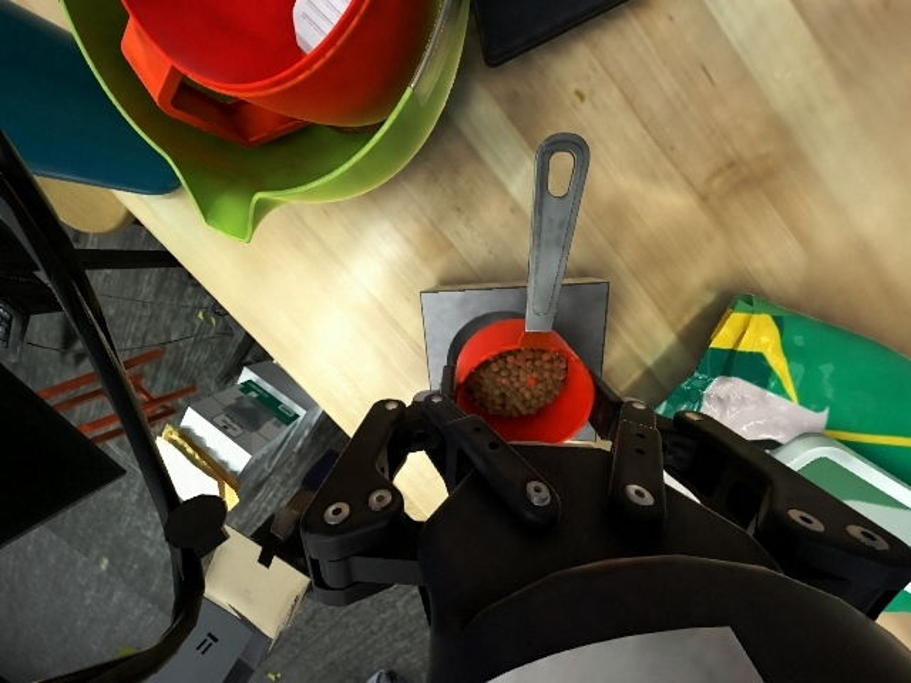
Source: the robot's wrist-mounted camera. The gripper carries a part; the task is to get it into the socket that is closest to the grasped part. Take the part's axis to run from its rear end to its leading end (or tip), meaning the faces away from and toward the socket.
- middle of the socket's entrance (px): (503, 367)
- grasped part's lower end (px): (512, 370)
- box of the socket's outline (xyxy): [447, 311, 564, 418]
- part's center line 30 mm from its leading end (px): (521, 401)
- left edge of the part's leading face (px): (456, 373)
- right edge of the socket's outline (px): (564, 369)
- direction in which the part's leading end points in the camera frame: [0.02, -0.45, 0.90]

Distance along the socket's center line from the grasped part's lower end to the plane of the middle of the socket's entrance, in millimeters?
Can't tell exactly at this size: roughly 0 to 16 mm. A closer look would settle it.
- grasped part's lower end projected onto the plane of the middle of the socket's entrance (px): (512, 364)

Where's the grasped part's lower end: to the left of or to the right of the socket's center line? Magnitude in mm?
right, 6 mm

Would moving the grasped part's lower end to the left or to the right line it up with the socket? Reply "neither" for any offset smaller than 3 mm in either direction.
left

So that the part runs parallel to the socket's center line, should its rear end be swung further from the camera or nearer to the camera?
nearer

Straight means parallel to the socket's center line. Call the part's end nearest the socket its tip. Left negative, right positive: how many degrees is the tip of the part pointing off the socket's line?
-9°

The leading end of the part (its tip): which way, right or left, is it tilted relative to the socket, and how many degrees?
Left, 9°
